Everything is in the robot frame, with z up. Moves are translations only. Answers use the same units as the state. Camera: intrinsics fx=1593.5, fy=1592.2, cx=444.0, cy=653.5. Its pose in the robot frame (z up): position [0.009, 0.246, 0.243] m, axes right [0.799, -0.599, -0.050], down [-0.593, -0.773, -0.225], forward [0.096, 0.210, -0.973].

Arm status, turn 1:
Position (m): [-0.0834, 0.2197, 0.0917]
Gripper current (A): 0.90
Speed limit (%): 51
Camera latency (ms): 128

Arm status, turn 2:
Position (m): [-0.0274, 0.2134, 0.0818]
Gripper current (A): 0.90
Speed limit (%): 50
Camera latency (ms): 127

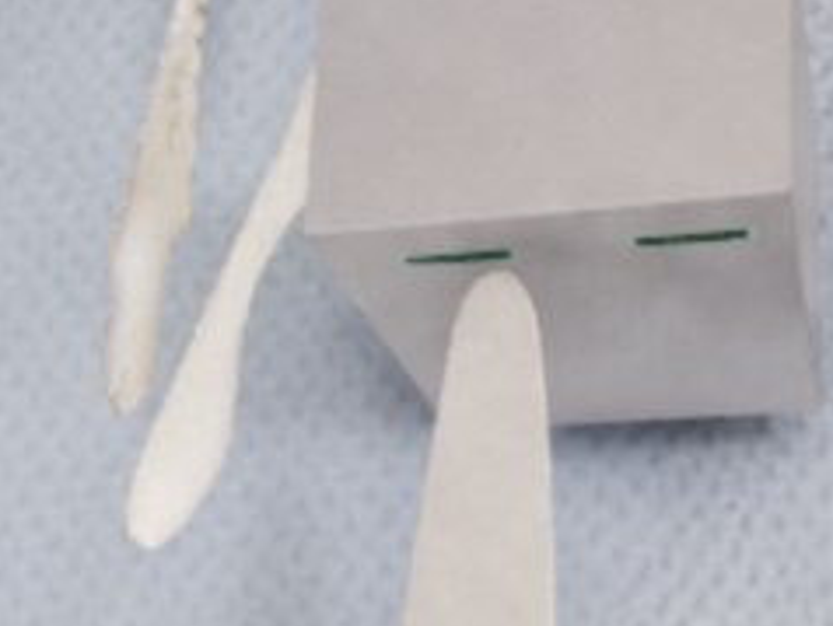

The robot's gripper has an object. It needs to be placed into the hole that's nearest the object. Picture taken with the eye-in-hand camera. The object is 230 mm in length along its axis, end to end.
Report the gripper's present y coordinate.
0.2134 m
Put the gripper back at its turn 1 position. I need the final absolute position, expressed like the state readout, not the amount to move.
[-0.0834, 0.2197, 0.0917]
